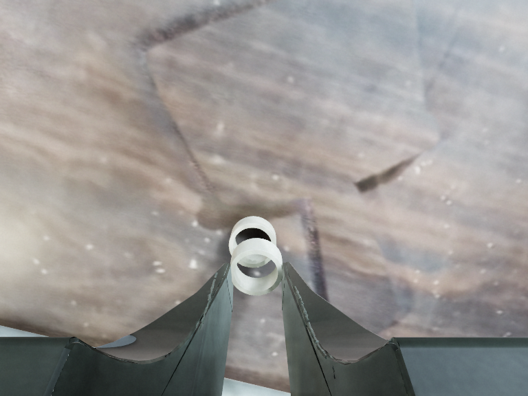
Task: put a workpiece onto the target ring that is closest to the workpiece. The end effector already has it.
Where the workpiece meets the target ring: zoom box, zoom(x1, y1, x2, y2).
zoom(180, 200, 290, 310)
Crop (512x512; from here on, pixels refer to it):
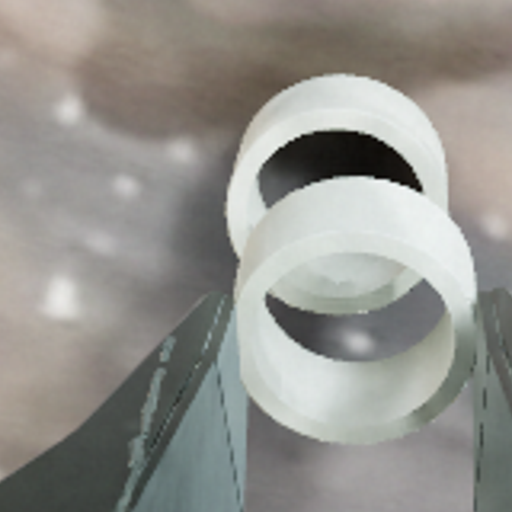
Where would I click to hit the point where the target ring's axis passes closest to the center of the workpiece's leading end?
(332, 255)
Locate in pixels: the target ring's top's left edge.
(225, 204)
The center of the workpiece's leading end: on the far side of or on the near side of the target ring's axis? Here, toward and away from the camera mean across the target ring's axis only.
far side
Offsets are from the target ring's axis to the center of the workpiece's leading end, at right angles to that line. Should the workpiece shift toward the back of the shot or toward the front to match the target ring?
Toward the front
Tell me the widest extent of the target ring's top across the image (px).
223 px
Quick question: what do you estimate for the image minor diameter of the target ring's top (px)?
207 px
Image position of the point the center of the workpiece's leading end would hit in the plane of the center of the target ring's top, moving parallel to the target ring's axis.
(359, 238)
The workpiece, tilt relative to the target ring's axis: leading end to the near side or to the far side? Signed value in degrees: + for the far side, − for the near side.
-6.3
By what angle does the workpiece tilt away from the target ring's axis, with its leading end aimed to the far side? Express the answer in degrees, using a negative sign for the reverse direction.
-6.3
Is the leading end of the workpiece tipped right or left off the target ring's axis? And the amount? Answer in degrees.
left, 0.7°
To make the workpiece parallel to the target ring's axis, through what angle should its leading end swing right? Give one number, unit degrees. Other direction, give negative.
0.7
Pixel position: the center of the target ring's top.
(337, 214)
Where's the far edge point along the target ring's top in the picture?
(328, 317)
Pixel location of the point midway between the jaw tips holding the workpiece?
(353, 275)
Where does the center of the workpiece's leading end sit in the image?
(356, 280)
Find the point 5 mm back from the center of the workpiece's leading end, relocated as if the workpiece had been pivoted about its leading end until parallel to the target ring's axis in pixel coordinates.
(354, 305)
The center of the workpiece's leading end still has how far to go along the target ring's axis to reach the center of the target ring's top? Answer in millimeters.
9.6 mm
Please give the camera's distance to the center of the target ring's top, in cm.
15.9 cm
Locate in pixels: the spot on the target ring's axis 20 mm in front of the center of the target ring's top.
(327, 306)
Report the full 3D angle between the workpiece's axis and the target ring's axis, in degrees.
6.4°
